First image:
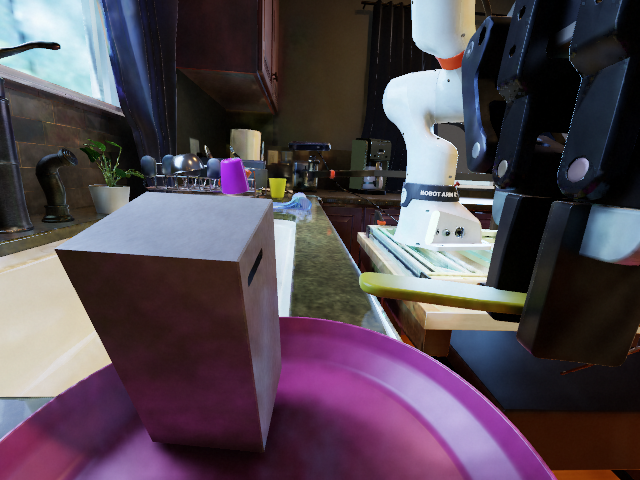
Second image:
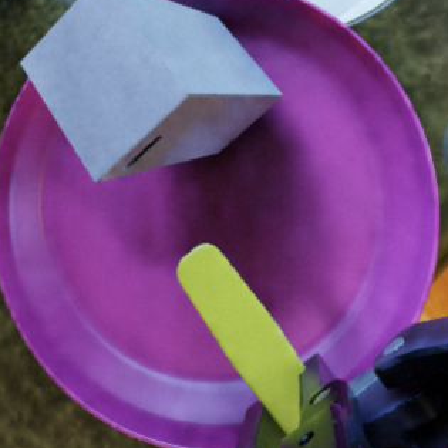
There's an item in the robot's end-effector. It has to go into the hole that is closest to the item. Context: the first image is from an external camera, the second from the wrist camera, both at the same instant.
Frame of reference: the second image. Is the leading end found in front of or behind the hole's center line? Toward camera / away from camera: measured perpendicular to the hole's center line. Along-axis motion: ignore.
Behind

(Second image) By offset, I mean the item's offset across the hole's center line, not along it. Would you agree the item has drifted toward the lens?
No

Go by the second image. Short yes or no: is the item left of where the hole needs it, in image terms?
Yes

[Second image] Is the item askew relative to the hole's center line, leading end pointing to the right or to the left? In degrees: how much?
1° left

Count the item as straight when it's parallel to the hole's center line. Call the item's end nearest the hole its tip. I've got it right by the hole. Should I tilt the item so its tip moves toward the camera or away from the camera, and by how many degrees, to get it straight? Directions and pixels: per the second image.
Tip away from the camera, 4°

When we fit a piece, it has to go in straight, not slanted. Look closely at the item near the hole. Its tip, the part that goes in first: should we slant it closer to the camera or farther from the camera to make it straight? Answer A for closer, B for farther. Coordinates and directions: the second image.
B

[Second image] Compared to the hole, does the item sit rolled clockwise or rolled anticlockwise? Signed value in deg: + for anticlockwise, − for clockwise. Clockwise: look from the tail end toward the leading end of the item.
-21

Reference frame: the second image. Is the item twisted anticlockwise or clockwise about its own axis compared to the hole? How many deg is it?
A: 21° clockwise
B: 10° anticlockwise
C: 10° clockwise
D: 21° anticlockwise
A

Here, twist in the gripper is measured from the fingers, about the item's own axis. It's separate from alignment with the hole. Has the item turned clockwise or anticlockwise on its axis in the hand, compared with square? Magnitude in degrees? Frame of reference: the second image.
4° clockwise
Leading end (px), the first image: (359, 281)
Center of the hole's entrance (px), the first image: (255, 266)
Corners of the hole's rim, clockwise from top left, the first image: (262, 246), (262, 256), (248, 288), (247, 278)
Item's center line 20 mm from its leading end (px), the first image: (430, 290)
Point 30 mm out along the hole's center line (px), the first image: (355, 273)
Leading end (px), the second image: (189, 251)
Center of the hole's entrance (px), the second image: (142, 152)
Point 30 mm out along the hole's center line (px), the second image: (200, 237)
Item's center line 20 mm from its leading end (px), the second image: (233, 315)
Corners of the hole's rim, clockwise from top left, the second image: (121, 170), (158, 136), (163, 135), (127, 168)
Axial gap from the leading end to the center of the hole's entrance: 31.1 mm
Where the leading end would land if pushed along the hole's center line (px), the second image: (130, 163)
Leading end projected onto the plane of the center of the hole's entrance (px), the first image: (250, 273)
